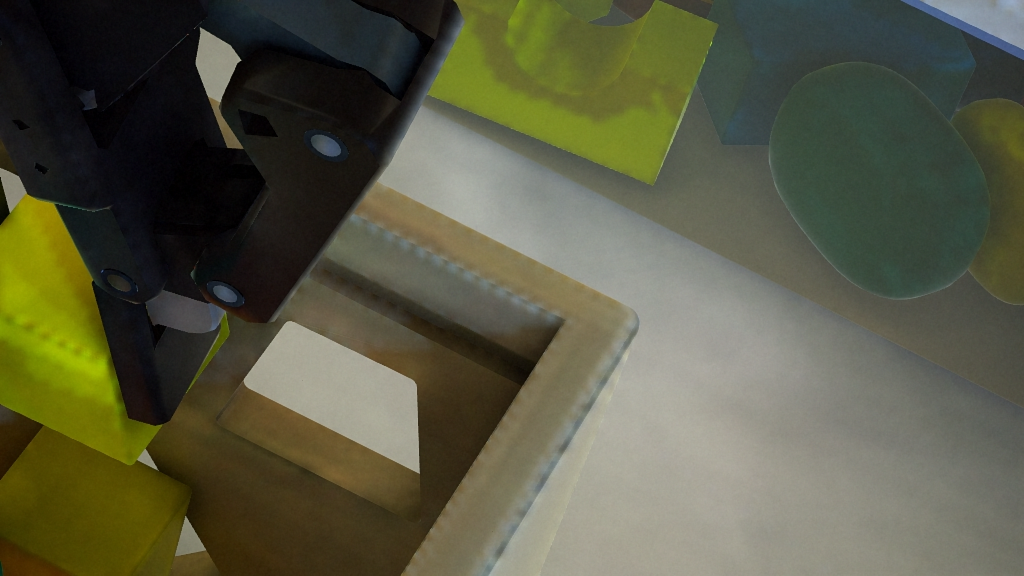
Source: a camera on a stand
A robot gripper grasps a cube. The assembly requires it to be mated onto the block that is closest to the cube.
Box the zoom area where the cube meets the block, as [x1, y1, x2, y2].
[0, 6, 570, 576]
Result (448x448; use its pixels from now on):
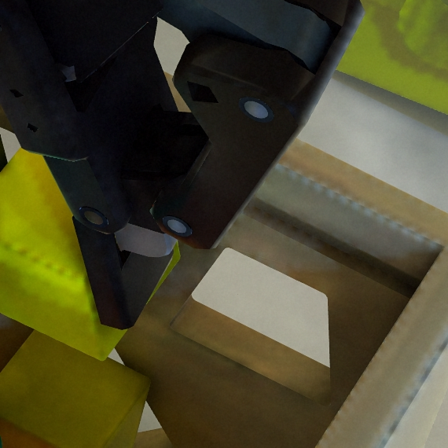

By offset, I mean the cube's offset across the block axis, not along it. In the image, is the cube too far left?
Yes

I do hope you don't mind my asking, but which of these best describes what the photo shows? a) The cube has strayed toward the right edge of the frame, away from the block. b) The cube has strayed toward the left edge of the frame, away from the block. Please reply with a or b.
b

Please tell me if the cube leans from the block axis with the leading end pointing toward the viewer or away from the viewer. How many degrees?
away, 10.4°

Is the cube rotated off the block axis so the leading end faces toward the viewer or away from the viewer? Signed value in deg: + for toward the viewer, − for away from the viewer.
-10.4

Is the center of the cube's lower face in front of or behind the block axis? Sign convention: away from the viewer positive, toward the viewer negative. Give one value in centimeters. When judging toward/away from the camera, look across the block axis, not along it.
-0.50

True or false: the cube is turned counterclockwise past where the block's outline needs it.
False

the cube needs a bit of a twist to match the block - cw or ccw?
ccw

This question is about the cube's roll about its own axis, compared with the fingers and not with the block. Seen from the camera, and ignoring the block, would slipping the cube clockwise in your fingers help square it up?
No

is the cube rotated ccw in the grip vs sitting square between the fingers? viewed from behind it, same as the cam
no

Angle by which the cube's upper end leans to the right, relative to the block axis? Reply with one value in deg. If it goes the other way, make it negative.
-15.2
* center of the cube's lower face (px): (83, 282)
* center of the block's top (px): (65, 390)
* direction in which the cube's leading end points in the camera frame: [0.04, 0.59, 0.81]
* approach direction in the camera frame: [-0.24, 0.68, 0.69]
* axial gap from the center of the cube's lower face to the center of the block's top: 4.04 cm
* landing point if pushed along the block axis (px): (54, 405)
